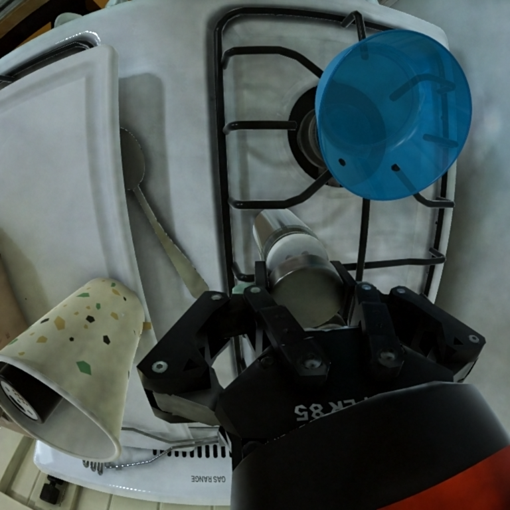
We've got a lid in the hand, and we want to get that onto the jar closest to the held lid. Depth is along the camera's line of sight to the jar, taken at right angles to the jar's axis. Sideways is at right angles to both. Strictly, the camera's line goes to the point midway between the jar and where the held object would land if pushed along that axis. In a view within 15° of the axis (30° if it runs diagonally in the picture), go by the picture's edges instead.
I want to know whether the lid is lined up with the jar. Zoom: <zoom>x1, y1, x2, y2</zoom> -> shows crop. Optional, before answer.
<zoom>210, 220, 370, 380</zoom>
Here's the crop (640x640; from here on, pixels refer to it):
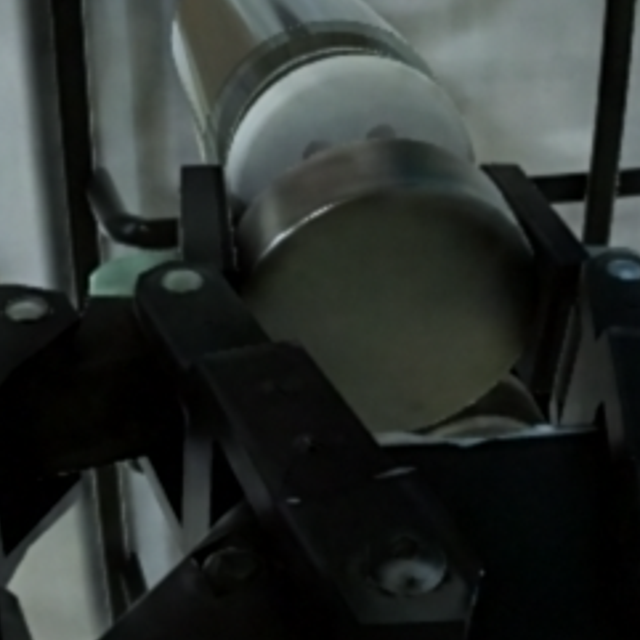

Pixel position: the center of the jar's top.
(357, 188)

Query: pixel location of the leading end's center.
(371, 267)

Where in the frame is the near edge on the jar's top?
(298, 82)

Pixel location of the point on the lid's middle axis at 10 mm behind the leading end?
(385, 307)

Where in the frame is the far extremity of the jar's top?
(408, 283)

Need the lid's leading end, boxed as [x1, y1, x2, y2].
[225, 136, 512, 379]

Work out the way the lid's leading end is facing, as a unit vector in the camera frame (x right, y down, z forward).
[-0.03, -0.46, 0.89]

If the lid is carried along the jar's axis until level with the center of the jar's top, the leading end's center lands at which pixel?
(356, 237)

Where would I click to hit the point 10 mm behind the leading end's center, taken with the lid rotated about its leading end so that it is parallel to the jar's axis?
(389, 299)

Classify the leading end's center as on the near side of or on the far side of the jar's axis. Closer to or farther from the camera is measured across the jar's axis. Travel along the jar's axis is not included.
Far side

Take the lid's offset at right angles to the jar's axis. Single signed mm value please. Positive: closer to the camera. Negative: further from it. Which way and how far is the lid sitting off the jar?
-7

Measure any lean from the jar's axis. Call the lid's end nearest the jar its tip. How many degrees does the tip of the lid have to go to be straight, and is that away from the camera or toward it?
5°, away from the camera

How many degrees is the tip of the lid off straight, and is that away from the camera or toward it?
5°, toward the camera

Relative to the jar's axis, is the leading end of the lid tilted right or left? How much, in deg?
6 deg right

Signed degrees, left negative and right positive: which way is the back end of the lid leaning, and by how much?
-6°

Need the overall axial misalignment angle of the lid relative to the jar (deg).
7
